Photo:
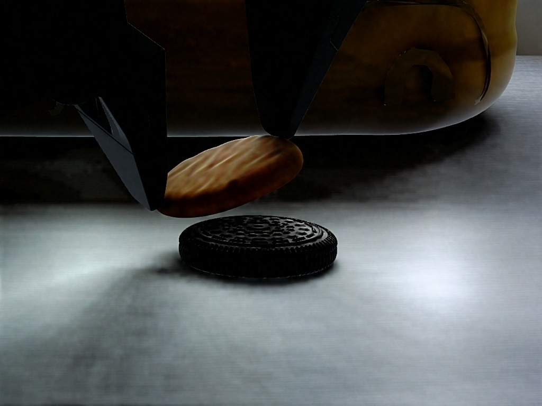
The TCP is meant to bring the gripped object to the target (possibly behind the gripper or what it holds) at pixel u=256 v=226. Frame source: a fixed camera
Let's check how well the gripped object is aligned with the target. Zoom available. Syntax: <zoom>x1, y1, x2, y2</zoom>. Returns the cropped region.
<zoom>100, 40, 390, 330</zoom>
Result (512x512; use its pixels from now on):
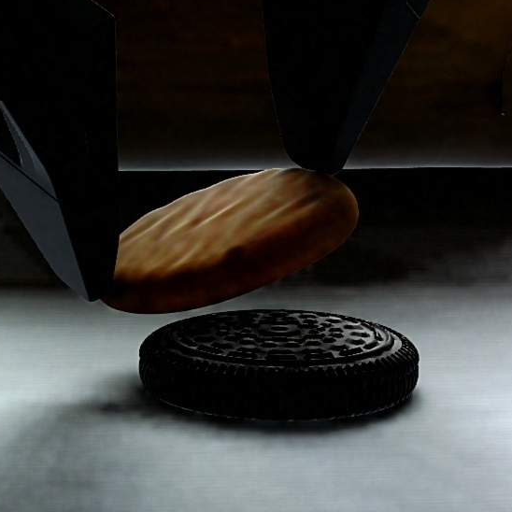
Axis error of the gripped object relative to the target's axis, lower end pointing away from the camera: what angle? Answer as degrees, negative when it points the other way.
7
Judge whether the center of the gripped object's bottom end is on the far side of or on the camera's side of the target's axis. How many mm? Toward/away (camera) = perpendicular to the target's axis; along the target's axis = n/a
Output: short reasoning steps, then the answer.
Lower end at (233,258), target at (275,329)
Gap along the axis ≈ 9.1 mm
Pushed straight on, it lands at (232,313)
Its miss has a component of 15.1 px away from the camera
Scale that way ≈ 1.44 px/mm
Offset = 15.1 / 1.44 = 10.5 mm
Answer: far side, 10.5 mm
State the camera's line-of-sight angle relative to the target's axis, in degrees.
77°
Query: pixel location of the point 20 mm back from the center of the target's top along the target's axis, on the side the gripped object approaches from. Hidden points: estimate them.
(277,204)
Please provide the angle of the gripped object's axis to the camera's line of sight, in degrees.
72°
